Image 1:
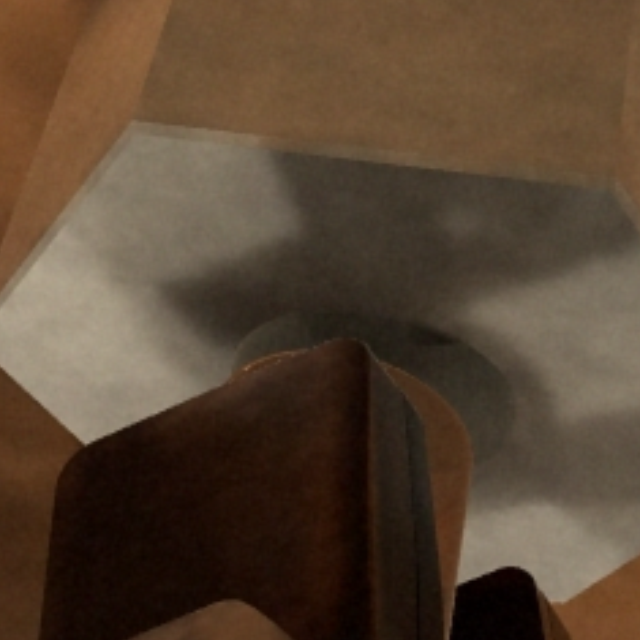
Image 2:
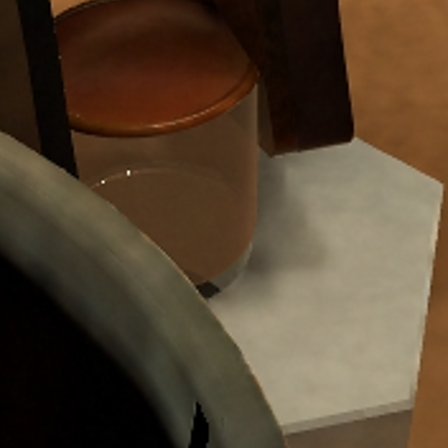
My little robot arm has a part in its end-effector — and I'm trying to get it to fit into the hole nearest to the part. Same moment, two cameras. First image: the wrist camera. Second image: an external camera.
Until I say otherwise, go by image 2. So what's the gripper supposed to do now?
Swing the part's rear end 6° to the right, pivoting on its leading end. Shift the part 1 mm to the left and 2 mm away from the viewer. Then push it straight in.
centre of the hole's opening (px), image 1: (374, 395)
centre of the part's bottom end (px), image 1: (343, 431)
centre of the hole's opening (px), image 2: (139, 235)
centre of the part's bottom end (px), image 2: (152, 231)
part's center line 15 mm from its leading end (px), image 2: (141, 91)
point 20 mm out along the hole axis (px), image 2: (148, 51)
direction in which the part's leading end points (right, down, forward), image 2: [0.11, 0.83, 0.55]
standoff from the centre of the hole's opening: 2 mm
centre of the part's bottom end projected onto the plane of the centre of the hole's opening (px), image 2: (151, 251)
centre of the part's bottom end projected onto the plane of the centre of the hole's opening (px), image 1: (348, 404)
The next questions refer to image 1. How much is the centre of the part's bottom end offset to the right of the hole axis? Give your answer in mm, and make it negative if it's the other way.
-2
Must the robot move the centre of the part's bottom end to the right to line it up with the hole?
yes
